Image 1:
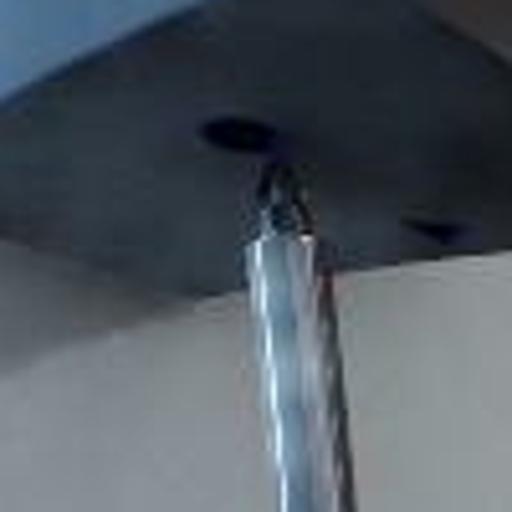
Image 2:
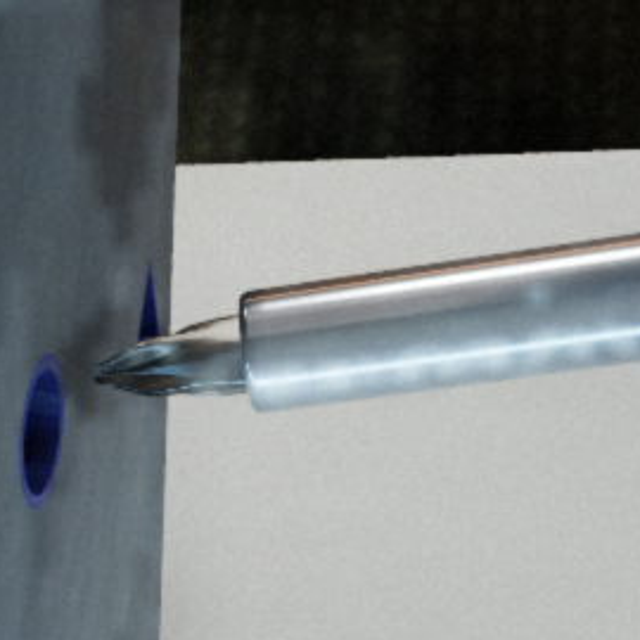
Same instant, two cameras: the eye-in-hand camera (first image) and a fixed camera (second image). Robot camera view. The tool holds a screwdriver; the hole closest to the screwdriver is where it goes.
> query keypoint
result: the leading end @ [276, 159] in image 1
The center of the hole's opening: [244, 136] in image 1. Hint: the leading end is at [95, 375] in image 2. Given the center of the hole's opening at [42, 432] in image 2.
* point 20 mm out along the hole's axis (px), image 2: [287, 456]
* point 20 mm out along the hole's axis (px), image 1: [221, 273]
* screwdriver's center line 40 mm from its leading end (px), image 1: [310, 453]
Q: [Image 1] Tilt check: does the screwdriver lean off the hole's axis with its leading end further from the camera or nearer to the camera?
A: further
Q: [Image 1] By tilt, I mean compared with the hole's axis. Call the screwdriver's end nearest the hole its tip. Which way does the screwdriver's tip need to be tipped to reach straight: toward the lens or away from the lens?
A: Toward the lens, by 3°.
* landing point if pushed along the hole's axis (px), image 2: [49, 371]
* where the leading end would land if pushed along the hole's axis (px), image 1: [281, 134]
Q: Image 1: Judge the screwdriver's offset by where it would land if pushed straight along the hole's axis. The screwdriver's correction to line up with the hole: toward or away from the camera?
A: Away
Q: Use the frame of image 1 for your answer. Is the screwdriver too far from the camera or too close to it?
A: Too close to the camera, by 3 mm.
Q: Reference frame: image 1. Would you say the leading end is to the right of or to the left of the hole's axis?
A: right
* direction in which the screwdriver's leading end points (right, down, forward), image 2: [-0.97, 0.10, 0.22]
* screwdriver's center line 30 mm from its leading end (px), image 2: [477, 321]
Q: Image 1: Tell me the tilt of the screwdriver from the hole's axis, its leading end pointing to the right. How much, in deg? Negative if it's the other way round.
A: -14
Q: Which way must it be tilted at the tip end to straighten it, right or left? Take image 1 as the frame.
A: right
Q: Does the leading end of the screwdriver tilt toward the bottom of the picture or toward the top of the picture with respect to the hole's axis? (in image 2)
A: down
